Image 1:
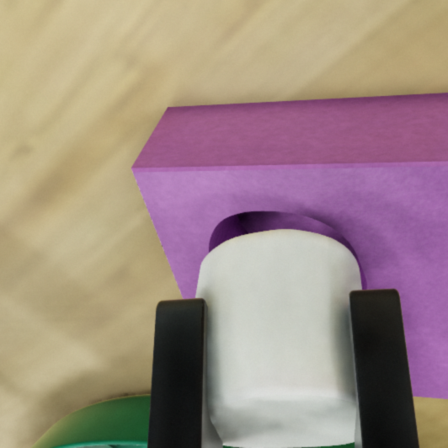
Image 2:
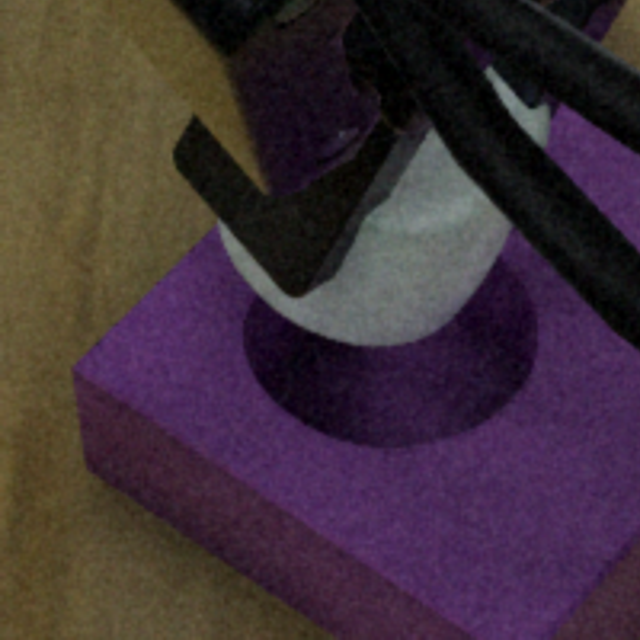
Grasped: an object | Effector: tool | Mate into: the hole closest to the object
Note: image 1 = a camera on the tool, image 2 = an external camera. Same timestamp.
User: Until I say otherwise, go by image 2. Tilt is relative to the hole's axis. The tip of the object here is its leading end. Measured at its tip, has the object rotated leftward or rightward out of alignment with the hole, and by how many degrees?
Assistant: Leftward, 20°
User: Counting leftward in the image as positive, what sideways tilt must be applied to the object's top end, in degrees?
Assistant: 20°
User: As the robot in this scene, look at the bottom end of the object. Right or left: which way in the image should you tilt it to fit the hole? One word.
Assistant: right
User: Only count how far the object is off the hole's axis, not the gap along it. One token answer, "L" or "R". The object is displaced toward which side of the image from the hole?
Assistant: L
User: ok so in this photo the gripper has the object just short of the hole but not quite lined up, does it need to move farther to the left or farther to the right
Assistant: farther to the right
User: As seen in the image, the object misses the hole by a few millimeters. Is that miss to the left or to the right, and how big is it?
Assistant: To the left, 4.9 mm
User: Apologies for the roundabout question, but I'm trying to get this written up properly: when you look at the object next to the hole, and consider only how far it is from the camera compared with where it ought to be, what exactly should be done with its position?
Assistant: Move it closer to the camera
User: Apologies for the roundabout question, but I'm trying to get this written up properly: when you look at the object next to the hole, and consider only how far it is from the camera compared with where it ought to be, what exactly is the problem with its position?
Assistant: It's too far from the camera
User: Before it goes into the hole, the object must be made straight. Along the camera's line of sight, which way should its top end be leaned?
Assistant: Away from the camera
